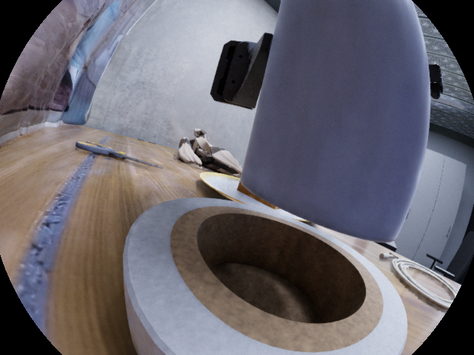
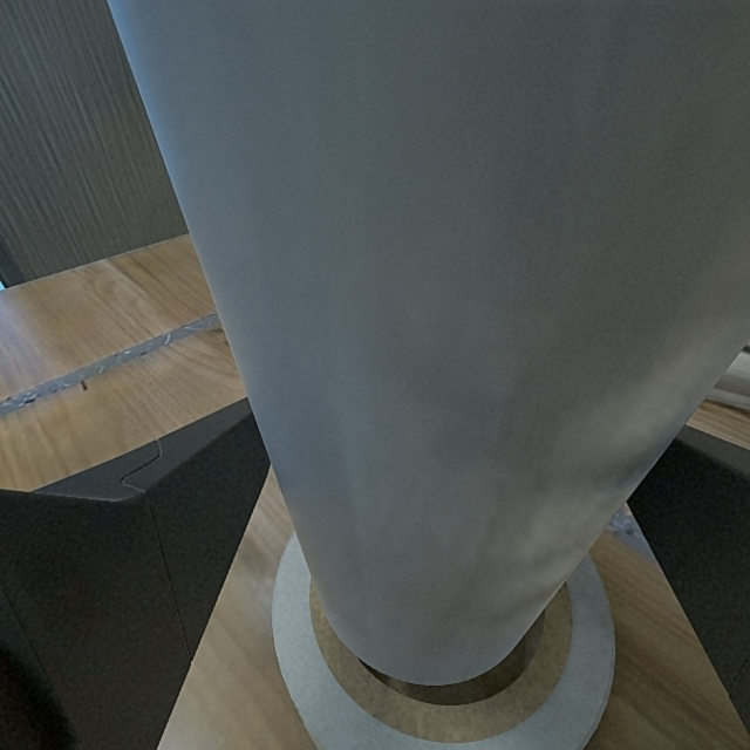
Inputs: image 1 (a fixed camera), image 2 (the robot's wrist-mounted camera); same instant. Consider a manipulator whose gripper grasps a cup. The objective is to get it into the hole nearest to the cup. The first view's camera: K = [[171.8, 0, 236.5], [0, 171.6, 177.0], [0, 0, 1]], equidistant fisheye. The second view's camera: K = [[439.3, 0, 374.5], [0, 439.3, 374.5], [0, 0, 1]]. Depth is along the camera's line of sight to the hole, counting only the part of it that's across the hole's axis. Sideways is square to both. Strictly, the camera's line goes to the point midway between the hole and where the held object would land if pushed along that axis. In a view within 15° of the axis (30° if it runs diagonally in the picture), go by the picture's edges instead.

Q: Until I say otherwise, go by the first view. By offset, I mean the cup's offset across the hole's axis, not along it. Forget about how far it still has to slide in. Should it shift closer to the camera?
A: Yes
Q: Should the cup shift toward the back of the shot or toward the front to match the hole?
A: Toward the front
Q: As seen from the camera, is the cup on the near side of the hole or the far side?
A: far
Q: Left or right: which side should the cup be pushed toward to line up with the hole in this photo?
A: left
